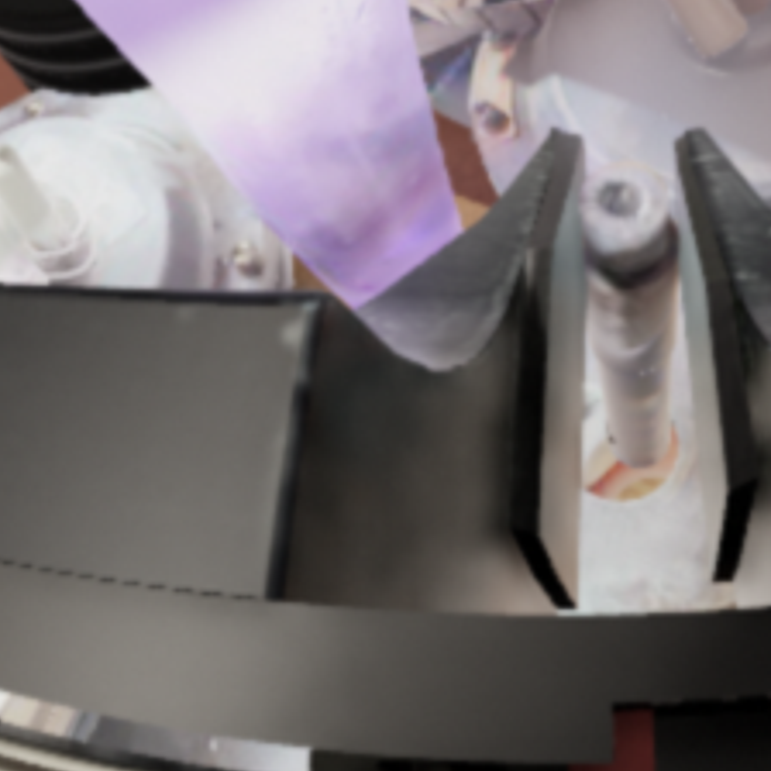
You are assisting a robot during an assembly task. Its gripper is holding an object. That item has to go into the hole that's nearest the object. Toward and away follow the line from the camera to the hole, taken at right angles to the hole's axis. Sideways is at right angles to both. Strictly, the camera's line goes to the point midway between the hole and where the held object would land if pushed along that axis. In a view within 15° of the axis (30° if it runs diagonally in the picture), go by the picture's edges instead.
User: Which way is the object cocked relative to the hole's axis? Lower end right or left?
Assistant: Left

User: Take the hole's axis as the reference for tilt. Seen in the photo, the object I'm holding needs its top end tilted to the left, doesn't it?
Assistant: Yes

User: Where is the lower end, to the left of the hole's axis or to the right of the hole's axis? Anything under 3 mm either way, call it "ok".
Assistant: Right

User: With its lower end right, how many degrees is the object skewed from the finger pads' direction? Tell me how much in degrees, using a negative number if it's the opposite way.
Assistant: 1

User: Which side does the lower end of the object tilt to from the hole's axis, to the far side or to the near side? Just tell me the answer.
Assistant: Far side

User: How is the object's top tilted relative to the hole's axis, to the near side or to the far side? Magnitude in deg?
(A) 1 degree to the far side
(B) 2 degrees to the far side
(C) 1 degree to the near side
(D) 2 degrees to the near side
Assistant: D
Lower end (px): (640, 440)
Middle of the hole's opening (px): (621, 446)
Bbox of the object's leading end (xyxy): [610, 413, 669, 469]
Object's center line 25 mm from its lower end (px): (637, 409)
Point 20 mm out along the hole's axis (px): (611, 422)

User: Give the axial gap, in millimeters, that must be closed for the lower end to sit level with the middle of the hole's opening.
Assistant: Unclear from this far: about 0 to 21 mm. A closer look would settle it.
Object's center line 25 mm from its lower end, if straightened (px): (628, 409)
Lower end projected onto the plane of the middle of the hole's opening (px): (641, 444)
